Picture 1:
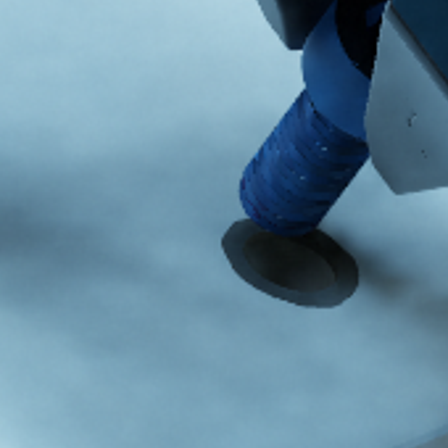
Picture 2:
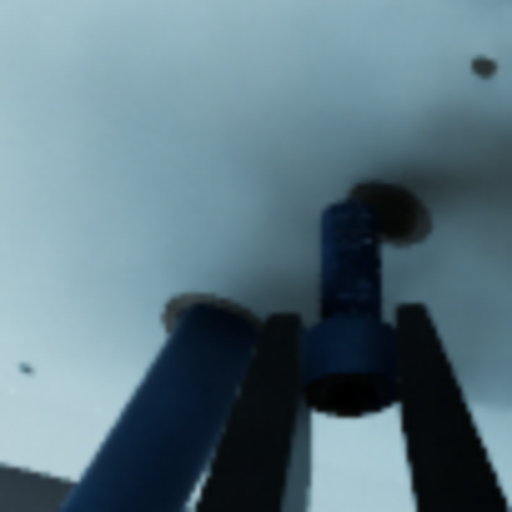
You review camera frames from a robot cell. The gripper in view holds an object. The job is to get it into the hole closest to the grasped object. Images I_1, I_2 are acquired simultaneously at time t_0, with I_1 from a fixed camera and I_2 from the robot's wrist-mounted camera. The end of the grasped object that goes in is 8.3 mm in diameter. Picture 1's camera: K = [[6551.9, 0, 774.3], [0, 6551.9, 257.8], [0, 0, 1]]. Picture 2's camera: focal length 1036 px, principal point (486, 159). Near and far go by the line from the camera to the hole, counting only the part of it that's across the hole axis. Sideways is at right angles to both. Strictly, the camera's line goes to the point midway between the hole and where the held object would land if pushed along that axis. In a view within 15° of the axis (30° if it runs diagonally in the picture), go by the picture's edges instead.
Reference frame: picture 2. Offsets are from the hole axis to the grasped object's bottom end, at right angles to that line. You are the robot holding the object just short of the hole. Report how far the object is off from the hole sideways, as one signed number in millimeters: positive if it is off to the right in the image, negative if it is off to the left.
-5 mm
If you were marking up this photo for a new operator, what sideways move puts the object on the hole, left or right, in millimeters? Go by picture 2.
Right, 5 mm
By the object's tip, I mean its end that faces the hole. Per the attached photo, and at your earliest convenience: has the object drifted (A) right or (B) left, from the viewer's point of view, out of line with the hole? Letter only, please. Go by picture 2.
B
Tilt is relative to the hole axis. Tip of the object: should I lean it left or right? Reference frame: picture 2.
Right.
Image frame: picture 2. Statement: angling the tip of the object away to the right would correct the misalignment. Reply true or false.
true
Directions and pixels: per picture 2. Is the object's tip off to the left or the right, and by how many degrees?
The left, 22°
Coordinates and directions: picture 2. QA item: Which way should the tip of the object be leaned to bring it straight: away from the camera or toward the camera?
The tip should be leaned 3° away from the camera.
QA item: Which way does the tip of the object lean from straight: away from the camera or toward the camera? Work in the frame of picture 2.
The tip leans 3° toward the camera.
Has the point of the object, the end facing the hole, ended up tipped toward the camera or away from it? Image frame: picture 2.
Toward the camera
